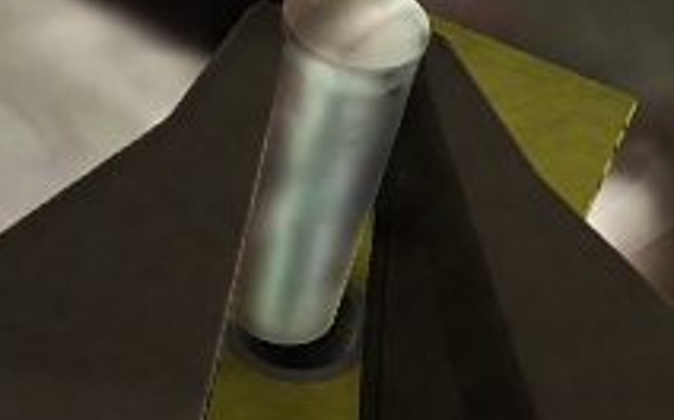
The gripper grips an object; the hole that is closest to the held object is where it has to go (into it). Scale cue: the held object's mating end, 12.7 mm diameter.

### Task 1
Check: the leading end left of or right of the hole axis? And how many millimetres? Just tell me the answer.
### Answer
left, 1.7 mm

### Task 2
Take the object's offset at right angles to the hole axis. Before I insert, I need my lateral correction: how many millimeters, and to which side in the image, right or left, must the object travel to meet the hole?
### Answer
1.7 mm, right

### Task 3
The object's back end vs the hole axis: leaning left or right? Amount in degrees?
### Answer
0°

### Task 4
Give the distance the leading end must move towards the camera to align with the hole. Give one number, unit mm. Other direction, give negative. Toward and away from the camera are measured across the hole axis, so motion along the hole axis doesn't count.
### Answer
-0.5

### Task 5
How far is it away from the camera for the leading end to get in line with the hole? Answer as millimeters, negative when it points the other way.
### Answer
+0.5
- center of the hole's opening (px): (293, 317)
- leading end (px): (280, 305)
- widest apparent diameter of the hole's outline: 131 px
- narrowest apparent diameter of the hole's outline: 100 px
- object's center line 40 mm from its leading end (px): (355, 23)
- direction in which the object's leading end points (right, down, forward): [-0.15, 0.70, 0.70]
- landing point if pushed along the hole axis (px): (277, 316)
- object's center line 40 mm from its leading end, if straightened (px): (352, 27)
